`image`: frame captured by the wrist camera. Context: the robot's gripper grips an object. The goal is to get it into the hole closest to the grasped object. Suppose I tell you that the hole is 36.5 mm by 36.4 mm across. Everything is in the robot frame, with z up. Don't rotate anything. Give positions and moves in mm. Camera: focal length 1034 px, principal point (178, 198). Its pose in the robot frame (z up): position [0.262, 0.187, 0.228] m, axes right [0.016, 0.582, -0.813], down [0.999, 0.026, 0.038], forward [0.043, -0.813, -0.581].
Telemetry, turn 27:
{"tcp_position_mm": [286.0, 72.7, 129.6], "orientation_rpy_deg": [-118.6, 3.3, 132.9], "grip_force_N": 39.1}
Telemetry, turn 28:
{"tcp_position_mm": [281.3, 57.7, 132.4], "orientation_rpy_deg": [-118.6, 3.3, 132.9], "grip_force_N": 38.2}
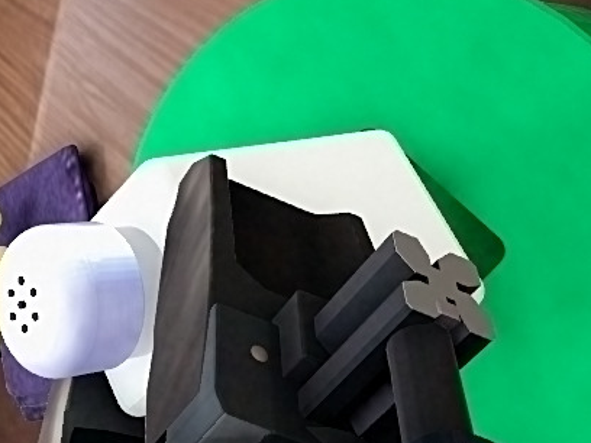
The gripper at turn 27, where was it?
[286.0, 72.7, 129.6]
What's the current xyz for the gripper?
[281.3, 57.7, 132.4]
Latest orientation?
[-118.6, 3.3, 132.9]
